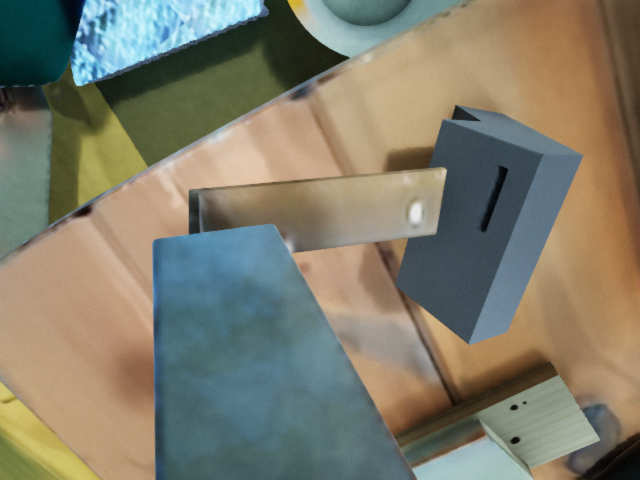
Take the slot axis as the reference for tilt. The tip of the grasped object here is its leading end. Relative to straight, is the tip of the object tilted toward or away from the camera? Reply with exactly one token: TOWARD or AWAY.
TOWARD
